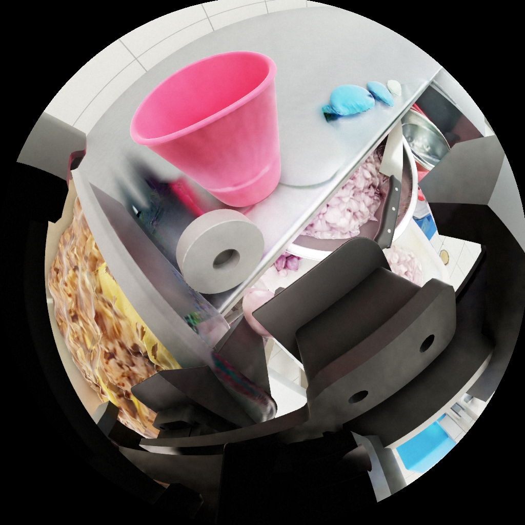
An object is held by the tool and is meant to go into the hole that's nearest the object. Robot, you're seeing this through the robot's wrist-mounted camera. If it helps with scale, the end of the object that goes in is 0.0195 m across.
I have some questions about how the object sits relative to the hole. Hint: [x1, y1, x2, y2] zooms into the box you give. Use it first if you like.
[170, 220, 270, 320]
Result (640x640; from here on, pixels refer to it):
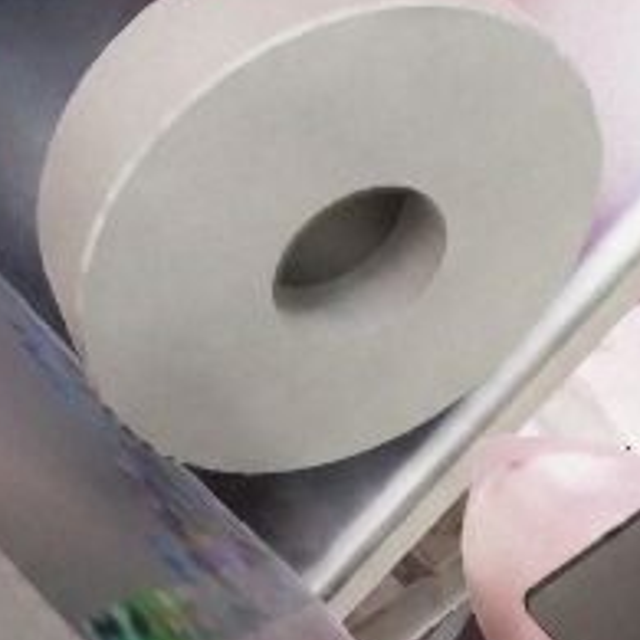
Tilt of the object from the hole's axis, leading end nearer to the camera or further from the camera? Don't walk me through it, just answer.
nearer
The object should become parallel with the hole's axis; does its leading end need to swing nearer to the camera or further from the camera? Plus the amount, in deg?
further, 8°
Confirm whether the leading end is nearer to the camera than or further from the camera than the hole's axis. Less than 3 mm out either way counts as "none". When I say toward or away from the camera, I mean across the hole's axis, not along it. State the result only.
none
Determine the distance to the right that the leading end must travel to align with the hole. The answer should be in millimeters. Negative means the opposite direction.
0.3
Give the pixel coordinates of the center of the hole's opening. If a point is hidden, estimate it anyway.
[361, 266]
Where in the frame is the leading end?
[489, 446]
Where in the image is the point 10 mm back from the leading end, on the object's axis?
[553, 523]
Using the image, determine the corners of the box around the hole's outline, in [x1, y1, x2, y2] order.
[272, 186, 447, 341]
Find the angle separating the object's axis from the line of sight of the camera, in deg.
66°
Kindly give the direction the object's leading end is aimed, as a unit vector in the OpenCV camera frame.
[-0.61, -0.64, 0.46]
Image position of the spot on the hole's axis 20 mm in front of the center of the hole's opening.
[450, 388]
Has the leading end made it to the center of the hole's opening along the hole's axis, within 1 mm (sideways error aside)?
no
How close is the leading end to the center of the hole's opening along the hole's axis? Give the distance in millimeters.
27.8 mm
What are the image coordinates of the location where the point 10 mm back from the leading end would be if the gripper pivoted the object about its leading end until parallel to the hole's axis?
[546, 521]
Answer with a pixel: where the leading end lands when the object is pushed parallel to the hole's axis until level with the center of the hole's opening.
[360, 269]
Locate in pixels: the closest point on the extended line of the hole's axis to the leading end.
[491, 443]
